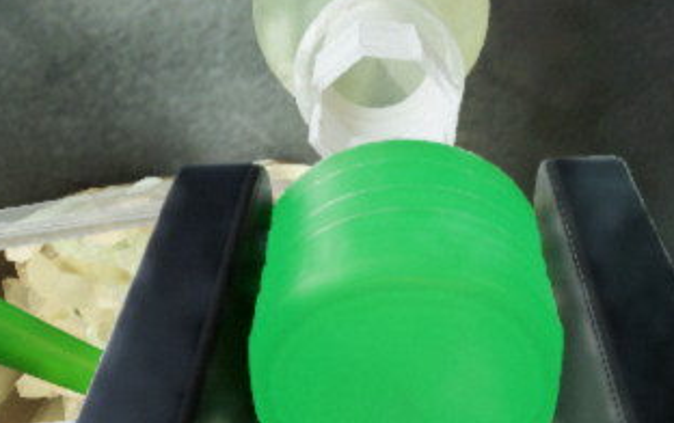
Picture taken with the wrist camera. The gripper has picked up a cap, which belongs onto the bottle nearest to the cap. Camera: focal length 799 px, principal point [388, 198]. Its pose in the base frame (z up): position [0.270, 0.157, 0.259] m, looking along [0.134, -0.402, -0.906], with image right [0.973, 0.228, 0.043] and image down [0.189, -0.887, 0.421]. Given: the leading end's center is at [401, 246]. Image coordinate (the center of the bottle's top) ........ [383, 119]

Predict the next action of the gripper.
Tilt the cap's tail end 3° right and 9° towards the camera, pivoting on its leading end. Move the cap 1.7 mm towards the camera. Then push it straight on.

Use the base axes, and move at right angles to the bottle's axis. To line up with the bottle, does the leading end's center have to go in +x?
No

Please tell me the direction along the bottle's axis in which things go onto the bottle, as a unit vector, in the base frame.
[0.00, 0.00, -1.00]

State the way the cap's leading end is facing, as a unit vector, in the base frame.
[-0.01, 0.17, -0.99]
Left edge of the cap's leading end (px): [268, 258]
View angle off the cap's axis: 38°
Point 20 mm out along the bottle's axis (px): [390, 182]
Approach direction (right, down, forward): [-0.04, -0.42, 0.91]
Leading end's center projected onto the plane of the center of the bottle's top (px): [387, 131]
